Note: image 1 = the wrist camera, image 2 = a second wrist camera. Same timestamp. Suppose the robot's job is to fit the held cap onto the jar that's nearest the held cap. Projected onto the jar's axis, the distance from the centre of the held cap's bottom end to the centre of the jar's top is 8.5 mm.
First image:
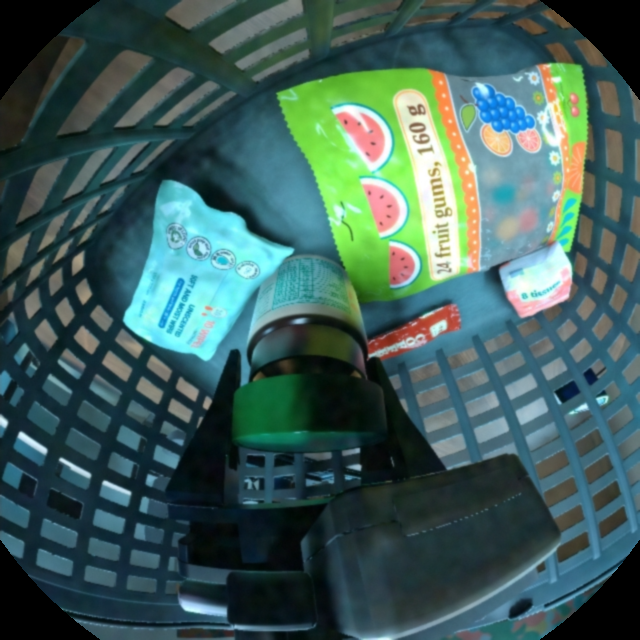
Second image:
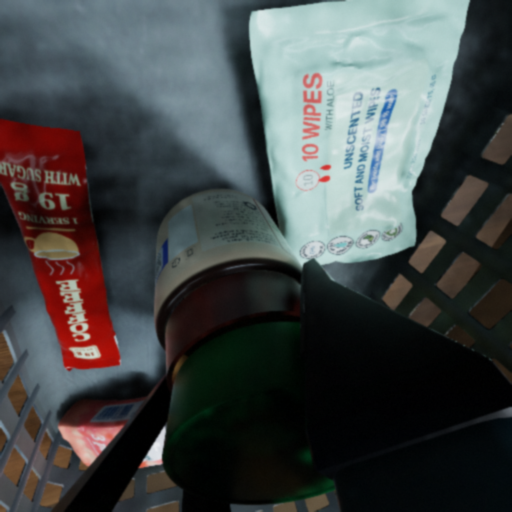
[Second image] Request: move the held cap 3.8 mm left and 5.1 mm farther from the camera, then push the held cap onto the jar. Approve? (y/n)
No. That move goes the wrong way. Tilt the held cap's back end 9 deg right and 10 deg farther from the camera, pivoting on its leading end. Shift the held cap 3.8 mm left and 5.1 mm closer to the camera. Then slide it straight on.
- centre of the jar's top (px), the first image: (308, 393)
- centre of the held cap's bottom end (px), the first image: (308, 401)
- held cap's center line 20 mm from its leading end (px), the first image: (310, 444)
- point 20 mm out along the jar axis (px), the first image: (308, 430)
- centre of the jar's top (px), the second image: (252, 366)
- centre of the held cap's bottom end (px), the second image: (271, 392)
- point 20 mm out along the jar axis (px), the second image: (269, 426)
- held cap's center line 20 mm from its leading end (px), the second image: (280, 456)
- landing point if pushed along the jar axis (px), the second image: (264, 369)
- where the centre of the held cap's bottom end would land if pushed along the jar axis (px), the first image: (308, 386)
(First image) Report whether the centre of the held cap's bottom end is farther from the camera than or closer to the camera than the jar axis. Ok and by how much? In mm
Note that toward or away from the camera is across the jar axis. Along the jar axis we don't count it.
closer, 6.3 mm
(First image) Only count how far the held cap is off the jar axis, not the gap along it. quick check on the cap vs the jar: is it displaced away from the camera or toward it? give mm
toward the camera, 6.3 mm
